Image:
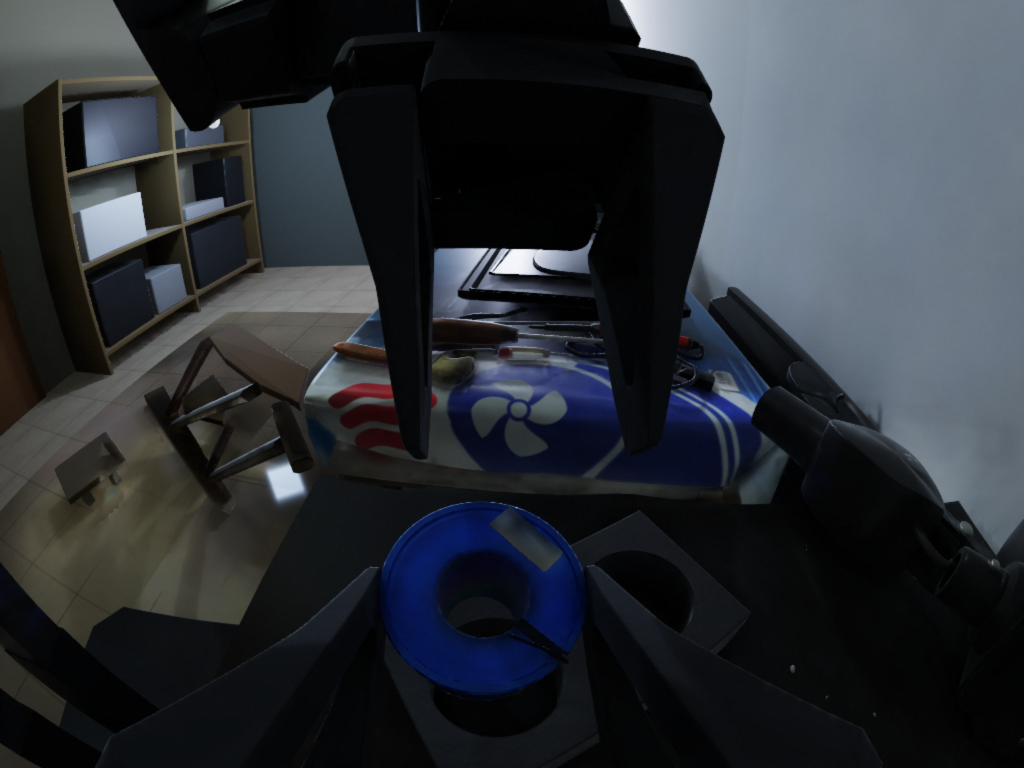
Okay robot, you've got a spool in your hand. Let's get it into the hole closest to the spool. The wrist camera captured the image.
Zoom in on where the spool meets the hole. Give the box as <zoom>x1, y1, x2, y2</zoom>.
<zoom>330, 418, 680, 768</zoom>
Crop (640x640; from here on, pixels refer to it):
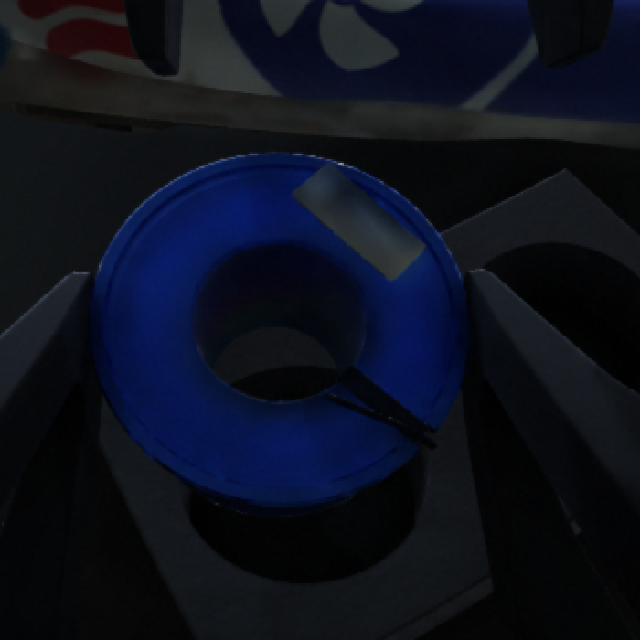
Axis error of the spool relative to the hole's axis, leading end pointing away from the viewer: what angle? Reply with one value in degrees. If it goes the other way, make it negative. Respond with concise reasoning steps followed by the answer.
If it were straight, the spool would be seen about 28° from end-on
It's seen about 13° from end-on
Its upper end leans 28 - 13 = 15° toward the viewer, so its leading end points away from the viewer
Final answer: 15
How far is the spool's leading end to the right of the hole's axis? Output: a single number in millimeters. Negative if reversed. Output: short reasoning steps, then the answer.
Leading end at (275, 386), hole at (303, 468)
Gap along the axis ≈ 37.3 mm
Pushed straight in, it lands at (279, 465)
Its miss has a component of 24.1 px to the left
Scale that way ≈ 4.85 px/mm
Offset = 24.1 / 4.85 = 5.0 mm
Final answer: -5.0
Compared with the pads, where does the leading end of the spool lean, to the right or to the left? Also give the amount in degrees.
2 deg left
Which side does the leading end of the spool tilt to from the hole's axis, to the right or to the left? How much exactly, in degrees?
2 deg left
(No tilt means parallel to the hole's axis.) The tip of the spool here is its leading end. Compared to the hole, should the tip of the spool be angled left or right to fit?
Right.
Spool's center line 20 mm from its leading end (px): (277, 358)
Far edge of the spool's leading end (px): (276, 263)
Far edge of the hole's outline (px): (301, 365)
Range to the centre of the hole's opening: 18.1 cm
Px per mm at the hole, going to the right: 4.9
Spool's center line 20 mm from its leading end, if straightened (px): (273, 327)
